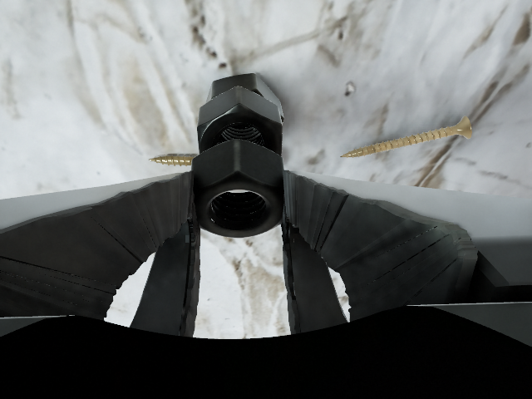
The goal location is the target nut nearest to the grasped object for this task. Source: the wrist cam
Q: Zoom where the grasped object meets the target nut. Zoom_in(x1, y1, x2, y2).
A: zoom_in(150, 60, 340, 250)
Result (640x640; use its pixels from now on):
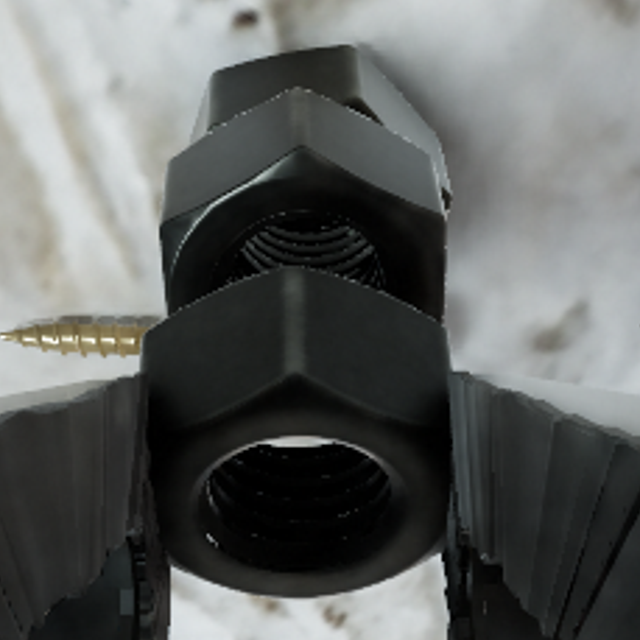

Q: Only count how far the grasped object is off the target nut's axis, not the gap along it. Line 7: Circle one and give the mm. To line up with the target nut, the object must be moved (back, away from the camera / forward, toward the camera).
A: Forward, toward the camera, 2.6 mm

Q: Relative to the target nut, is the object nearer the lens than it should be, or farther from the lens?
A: Farther

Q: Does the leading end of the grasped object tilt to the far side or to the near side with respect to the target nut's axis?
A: Near side

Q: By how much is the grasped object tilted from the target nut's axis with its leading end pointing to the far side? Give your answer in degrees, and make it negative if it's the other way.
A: -10

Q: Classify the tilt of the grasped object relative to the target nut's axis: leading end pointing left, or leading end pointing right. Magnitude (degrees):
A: Right, 1°

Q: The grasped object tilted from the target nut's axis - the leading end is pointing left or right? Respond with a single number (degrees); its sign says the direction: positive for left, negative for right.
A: -1

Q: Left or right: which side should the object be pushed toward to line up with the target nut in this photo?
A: right
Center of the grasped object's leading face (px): x=297, y=380
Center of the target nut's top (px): x=306, y=301
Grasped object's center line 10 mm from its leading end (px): x=299, y=487
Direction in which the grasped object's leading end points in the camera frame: [-0.06, -0.76, 0.64]
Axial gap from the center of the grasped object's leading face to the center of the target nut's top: 0.0063 m
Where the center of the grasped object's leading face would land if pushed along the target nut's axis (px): x=295, y=331
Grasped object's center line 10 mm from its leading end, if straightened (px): x=301, y=469
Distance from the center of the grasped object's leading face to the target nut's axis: 0.0028 m
